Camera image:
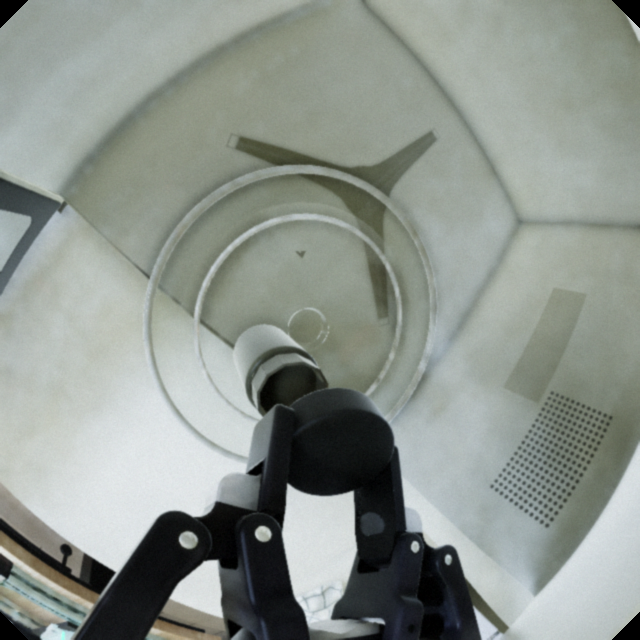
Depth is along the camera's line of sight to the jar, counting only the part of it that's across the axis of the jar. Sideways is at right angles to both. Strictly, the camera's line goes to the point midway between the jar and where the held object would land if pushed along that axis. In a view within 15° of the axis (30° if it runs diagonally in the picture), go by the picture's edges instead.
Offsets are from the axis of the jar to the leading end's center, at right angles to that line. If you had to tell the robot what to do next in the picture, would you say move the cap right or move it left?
I'd say move it left.
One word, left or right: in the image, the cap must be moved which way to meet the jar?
left
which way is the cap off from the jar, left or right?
right
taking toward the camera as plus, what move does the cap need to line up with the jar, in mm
+2.2 mm
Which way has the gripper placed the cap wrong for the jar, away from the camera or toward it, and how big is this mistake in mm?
Away from the camera, 2.2 mm.
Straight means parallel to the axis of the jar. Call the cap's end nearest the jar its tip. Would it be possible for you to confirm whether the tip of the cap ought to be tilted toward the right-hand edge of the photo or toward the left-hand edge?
It ought to be tilted toward the left-hand edge.
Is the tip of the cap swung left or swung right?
It's swung right.
